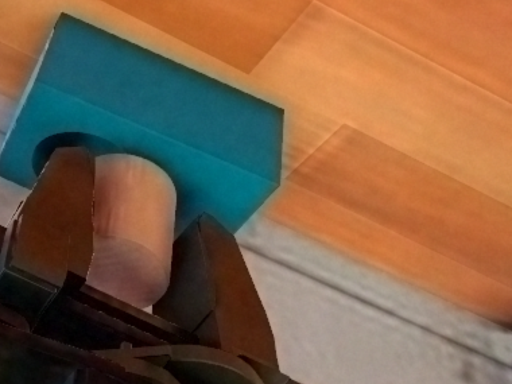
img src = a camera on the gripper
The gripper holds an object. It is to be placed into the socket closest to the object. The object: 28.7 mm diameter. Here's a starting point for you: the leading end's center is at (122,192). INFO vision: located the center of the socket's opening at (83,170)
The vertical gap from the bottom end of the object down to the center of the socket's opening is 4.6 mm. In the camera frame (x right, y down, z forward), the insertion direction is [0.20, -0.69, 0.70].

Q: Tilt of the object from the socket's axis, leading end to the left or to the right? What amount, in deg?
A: Left, 3°
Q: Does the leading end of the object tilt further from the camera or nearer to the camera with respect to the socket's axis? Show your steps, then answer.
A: Leading end at (122,192)
20 mm back along its center line: (114,248)
If it were straight, that would be at (108,252)
The difference has a component of 4.8 px nearer to the camera
At about 2.34 px/mm, that's 4.8 / 2.34 = 2.1 mm
Its back end leans asin(2.1 / 20) = 6° that way, so its leading end points further from the camera
Final answer: Further
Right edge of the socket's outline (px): (136,184)
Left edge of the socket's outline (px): (31,156)
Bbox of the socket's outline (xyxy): [31, 131, 137, 205]
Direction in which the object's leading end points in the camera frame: [0.14, -0.62, 0.77]
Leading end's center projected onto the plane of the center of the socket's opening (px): (125,179)
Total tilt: 7°
